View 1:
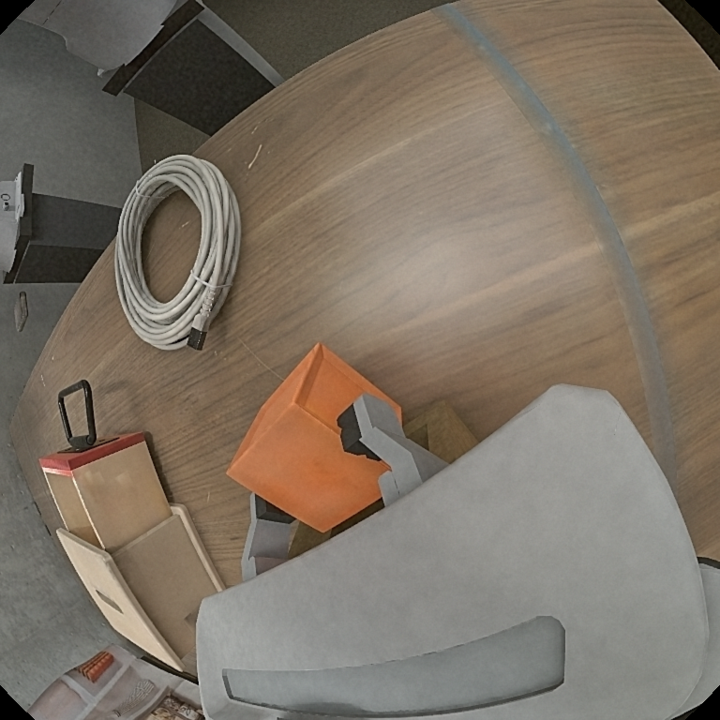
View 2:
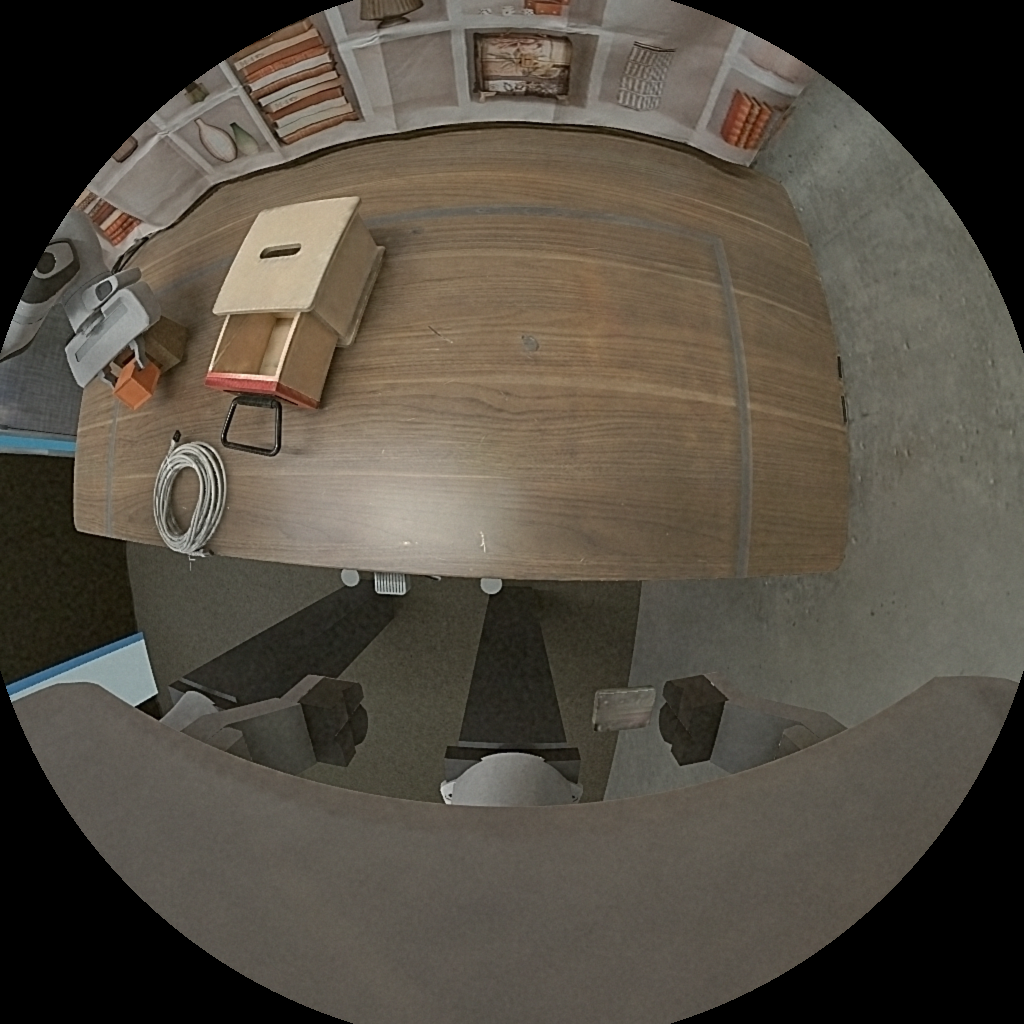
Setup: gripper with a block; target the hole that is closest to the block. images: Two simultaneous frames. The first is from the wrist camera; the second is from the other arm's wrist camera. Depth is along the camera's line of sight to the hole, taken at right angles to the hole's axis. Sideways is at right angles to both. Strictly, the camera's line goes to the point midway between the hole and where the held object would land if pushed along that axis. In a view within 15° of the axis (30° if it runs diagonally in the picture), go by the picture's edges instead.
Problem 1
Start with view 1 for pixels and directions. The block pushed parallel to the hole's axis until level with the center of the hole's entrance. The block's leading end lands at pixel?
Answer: x=378, y=482
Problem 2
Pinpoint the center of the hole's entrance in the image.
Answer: x=380, y=484
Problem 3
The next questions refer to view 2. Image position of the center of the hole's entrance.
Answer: x=142, y=364
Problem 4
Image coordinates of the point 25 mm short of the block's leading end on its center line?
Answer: x=137, y=380
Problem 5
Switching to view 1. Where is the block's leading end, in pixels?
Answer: x=364, y=469
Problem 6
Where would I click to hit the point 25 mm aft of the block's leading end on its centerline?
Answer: x=323, y=442
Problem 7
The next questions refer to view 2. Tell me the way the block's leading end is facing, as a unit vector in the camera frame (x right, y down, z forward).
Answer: [-0.31, -0.89, 0.34]
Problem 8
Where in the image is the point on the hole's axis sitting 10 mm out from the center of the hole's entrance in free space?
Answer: x=140, y=369
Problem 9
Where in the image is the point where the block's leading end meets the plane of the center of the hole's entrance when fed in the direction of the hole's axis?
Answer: x=143, y=364
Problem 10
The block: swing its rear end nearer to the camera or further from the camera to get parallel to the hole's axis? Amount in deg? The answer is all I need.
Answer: 9° further
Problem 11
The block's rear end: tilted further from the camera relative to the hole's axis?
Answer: No
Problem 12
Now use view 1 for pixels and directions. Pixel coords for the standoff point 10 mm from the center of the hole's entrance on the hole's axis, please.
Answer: x=367, y=471
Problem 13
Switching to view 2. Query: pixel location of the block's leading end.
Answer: x=141, y=369
